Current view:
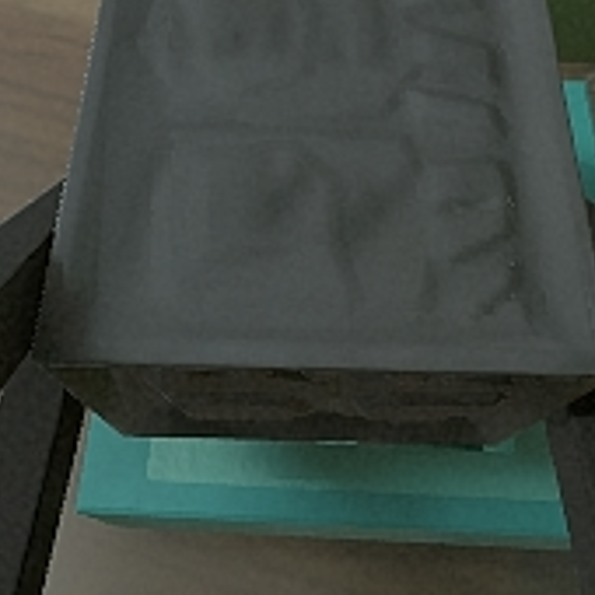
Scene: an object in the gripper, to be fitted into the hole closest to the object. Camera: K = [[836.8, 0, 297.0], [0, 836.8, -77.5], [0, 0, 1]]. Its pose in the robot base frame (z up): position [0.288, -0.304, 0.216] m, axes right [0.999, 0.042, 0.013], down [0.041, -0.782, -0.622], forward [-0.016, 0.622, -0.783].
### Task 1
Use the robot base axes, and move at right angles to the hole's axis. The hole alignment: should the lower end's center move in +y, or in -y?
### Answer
+y
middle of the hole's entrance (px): (352, 274)
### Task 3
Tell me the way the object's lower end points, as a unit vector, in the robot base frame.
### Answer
[0.00, 0.01, -1.00]
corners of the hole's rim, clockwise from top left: (222, 132), (484, 143), (515, 452), (190, 436)
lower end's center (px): (311, 246)
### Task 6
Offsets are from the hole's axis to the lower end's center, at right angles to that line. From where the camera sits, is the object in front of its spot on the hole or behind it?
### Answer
in front
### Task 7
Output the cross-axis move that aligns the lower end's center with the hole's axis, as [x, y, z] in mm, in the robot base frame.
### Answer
[8.2, 3.3, 0.0]
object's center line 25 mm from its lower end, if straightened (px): (316, 188)
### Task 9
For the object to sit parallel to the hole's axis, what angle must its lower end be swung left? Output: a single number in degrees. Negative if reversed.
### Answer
-0.2
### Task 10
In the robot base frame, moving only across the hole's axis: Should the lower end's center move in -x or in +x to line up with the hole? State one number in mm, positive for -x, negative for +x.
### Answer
-8.2
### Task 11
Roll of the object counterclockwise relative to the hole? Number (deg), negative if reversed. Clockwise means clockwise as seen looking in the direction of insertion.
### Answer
1.2
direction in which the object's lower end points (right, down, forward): [-0.01, 0.61, 0.79]
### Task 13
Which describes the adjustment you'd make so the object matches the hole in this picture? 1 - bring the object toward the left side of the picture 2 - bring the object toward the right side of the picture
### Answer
2
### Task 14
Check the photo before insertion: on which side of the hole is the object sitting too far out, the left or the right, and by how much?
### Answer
The left, 7.7 mm
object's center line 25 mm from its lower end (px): (316, 190)
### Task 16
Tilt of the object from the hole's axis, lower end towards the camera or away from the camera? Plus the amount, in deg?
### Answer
0.6° away
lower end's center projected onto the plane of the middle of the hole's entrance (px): (308, 291)
